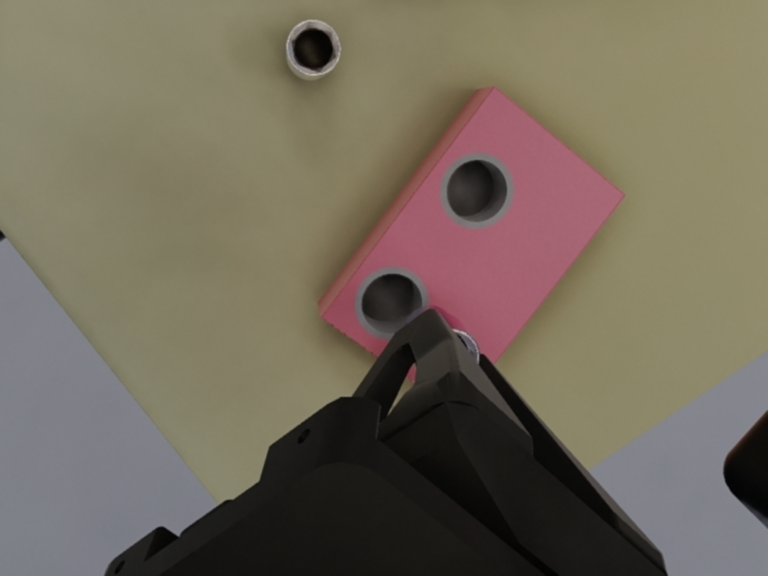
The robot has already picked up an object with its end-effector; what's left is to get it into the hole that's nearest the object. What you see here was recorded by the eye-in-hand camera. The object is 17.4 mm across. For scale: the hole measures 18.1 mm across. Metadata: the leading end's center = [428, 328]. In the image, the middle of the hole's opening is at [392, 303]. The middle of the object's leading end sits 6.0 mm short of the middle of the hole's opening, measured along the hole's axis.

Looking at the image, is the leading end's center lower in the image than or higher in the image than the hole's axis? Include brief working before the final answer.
Leading end at [428, 328], hole at [392, 303]
Gap along the axis ≈ 6.0 mm
Pushed straight in, it lands at [424, 323]
Its miss has a component of 20.6 px down in the image
Scale that way ≈ 3.27 px/mm
Offset = 20.6 / 3.27 = 6.3 mm
Answer: lower
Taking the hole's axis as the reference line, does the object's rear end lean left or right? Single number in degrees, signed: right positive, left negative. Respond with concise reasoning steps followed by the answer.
Leading end at [428, 328]
10 mm back along its center line: [435, 340]
If it were straight, that would be at [435, 337]
The difference has a component of 0.8 px right
At about 3.52 px/mm, that's 0.8 / 3.52 = 0.2 mm
Its rear end leans asin(0.2 / 10) = 1° that way, so its leading end points left
Answer: 1
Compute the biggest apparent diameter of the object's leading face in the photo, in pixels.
49
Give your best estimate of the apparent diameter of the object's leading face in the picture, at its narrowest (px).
45
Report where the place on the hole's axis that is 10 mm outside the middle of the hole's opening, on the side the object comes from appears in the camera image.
[397, 311]
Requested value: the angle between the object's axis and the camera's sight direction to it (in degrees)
23
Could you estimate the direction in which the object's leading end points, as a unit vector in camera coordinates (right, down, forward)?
[-0.15, -0.29, 0.95]
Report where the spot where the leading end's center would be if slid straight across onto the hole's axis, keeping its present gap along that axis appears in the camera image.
[394, 308]
